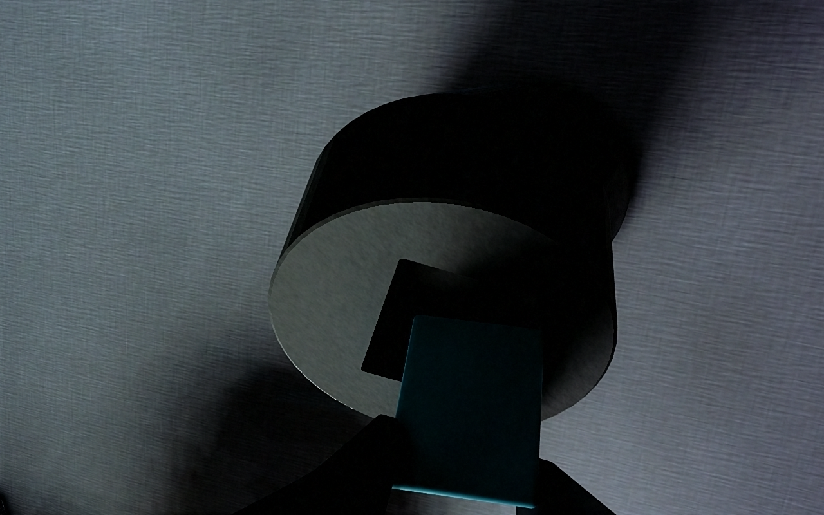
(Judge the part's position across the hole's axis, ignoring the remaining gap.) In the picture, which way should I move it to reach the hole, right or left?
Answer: left
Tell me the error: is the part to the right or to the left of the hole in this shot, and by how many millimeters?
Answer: To the right, 9.3 millimeters
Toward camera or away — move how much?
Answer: 6.8 mm toward the camera.
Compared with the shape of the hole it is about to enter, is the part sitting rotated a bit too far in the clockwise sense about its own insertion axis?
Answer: No
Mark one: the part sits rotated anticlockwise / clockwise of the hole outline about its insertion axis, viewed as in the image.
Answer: anticlockwise
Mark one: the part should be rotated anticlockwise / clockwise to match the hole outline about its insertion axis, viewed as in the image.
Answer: clockwise
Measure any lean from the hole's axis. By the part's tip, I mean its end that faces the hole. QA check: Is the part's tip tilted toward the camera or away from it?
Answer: The tip is tilted 4° toward the camera.
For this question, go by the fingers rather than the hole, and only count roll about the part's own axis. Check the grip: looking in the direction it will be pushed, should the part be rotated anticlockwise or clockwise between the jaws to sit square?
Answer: It should be rotated clockwise between the jaws.
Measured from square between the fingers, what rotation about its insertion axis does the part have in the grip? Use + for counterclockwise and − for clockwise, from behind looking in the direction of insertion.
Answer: 14°
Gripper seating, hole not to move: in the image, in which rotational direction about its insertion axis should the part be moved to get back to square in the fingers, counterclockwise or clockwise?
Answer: Clockwise
